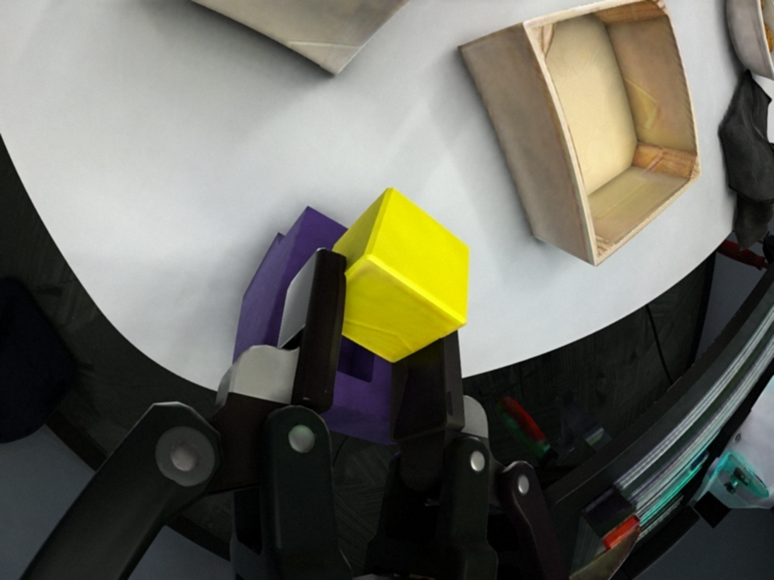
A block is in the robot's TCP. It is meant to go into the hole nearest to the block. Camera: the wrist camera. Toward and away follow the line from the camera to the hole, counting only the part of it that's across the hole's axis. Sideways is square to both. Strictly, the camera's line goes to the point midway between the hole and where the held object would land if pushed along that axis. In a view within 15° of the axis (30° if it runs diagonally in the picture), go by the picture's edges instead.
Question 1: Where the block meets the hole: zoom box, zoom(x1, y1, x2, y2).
zoom(210, 190, 470, 450)
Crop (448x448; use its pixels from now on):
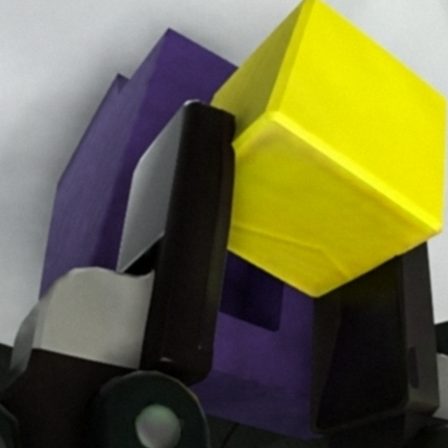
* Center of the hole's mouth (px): [221, 241]
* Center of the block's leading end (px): [261, 195]
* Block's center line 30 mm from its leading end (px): [378, 105]
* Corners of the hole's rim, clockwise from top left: [166, 149], [292, 211], [278, 334], [132, 276]
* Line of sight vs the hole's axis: 39°
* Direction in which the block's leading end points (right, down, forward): [-0.60, 0.45, 0.66]
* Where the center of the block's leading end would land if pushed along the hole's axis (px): [206, 237]
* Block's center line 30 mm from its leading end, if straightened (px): [380, 106]
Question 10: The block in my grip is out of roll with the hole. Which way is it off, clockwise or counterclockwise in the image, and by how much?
Clockwise, by 7°.
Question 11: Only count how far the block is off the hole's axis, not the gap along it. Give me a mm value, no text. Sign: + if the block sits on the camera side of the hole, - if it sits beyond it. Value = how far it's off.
2.3
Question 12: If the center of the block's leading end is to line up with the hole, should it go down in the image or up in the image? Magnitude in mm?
Down, 2.3 mm
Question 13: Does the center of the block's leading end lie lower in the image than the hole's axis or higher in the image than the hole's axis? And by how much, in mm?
Higher, 2.3 mm
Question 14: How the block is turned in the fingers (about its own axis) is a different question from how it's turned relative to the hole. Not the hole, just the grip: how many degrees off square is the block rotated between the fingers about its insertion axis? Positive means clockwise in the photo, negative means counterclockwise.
12°
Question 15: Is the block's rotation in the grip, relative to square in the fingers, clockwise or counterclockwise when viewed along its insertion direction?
Clockwise
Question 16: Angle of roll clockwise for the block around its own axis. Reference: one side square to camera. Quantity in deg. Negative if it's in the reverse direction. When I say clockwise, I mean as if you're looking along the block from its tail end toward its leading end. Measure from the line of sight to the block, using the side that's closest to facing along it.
-27
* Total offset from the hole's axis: 3.3 mm
